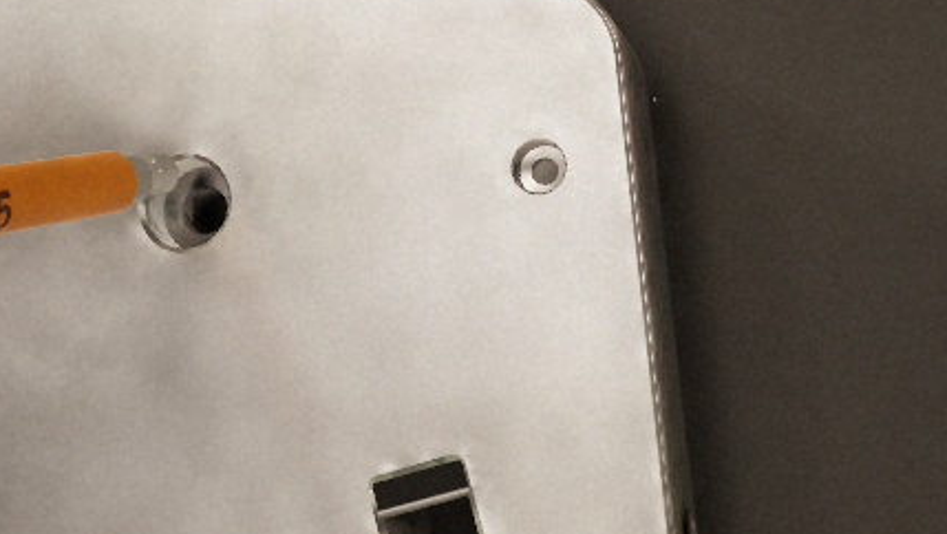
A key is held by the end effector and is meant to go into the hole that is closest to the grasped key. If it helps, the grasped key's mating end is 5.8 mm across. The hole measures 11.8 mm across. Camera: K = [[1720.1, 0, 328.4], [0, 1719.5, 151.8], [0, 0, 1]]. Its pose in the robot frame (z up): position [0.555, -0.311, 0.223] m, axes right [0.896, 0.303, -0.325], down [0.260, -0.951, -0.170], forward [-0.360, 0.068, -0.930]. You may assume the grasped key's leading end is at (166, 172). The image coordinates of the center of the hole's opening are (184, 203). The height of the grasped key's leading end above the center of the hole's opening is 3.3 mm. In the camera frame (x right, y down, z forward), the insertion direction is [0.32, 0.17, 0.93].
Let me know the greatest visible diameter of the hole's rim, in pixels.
91 px
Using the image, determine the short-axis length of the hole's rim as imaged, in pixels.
83 px
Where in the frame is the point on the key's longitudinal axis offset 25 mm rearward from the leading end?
(40, 192)
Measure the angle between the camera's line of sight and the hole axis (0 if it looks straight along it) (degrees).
25°
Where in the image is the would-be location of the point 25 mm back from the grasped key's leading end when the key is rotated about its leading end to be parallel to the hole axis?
(76, 138)
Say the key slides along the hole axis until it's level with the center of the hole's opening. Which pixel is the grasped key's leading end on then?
(177, 176)
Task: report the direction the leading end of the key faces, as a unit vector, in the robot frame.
[0.12, 0.29, -0.95]
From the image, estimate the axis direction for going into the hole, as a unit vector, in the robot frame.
[0.00, 0.00, -1.00]
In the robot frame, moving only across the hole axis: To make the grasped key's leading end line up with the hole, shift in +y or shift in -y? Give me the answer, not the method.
-y
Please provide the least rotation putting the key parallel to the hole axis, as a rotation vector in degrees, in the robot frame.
[-17, 7, 0]
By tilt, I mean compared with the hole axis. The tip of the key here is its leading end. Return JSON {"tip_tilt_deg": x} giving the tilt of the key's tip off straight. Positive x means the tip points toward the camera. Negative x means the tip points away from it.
{"tip_tilt_deg": 6}
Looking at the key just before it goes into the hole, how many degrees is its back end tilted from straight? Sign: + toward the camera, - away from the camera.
-6°
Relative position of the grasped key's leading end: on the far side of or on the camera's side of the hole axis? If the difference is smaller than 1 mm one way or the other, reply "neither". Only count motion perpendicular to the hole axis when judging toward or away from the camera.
far side
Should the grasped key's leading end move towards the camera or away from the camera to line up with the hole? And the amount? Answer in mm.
towards, 2 mm
